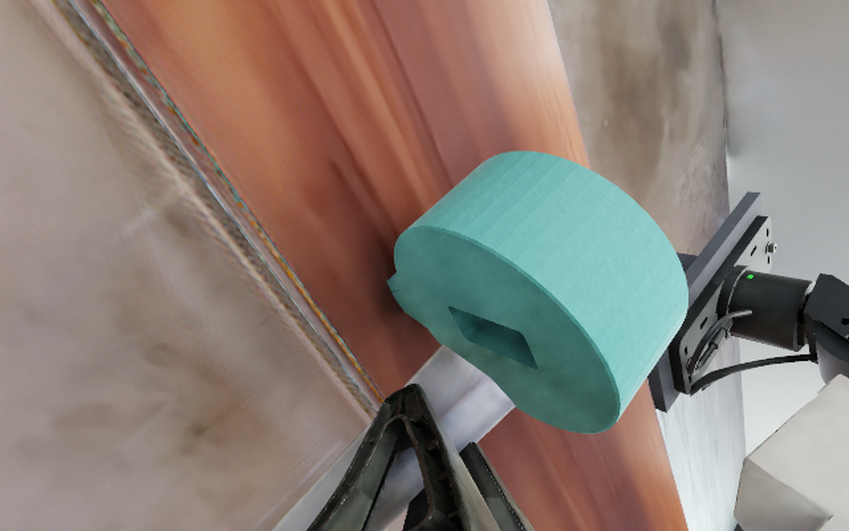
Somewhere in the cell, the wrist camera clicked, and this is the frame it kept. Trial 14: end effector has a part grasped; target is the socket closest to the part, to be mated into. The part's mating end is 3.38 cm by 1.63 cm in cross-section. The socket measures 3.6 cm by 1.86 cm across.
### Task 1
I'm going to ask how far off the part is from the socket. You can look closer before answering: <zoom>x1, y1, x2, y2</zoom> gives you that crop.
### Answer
<zoom>350, 240, 600, 490</zoom>
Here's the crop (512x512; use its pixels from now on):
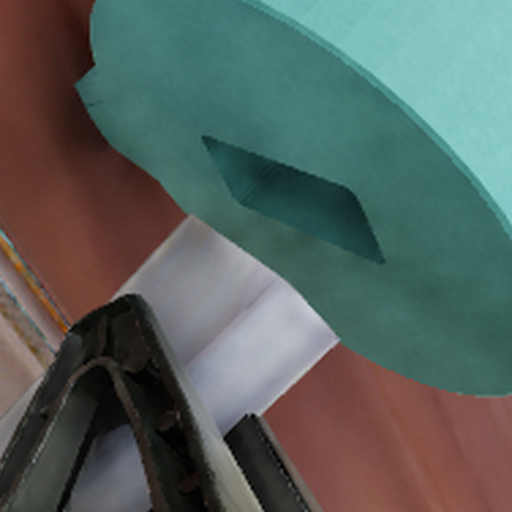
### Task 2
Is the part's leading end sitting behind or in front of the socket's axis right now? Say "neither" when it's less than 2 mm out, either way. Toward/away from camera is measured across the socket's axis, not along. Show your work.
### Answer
Leading end at (260, 272), socket at (288, 197)
Gap along the axis ≈ 12.0 mm
Pushed straight in, it lands at (303, 222)
Its miss has a component of 9.4 px away from the viewer
Scale that way ≈ 2.25 px/mm
Offset = 9.4 / 2.25 = 4.2 mm
Answer: Behind
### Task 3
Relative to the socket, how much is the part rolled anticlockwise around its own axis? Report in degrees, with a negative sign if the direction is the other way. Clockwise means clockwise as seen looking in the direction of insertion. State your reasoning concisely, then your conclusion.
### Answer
Across its leading end, its midline runs from (232, 242) to (286, 300)
Matched to the socket, that would run from (237, 246) to (281, 297)
So it's rolled about 9° anticlockwise
Answer: 9
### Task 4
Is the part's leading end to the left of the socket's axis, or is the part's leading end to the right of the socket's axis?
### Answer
Right
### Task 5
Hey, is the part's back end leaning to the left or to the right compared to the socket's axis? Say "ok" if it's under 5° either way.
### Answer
ok
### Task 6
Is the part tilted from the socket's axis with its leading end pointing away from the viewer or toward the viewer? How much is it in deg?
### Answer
Toward, 13°
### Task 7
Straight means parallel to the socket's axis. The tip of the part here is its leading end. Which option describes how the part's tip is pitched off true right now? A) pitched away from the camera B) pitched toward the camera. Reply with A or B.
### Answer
B
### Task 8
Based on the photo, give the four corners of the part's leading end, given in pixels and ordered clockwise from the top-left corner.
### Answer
(186, 210), (288, 282), (344, 343), (237, 264)
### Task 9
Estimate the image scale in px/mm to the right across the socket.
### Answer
6.0
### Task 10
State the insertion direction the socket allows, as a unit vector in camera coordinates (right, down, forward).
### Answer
[0.67, -0.63, 0.40]
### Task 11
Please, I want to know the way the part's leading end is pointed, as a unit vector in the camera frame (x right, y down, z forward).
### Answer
[0.69, -0.70, 0.18]
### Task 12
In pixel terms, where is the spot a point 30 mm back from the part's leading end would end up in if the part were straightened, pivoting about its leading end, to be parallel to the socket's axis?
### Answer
(139, 410)
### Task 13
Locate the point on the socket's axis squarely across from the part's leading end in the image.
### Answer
(244, 246)
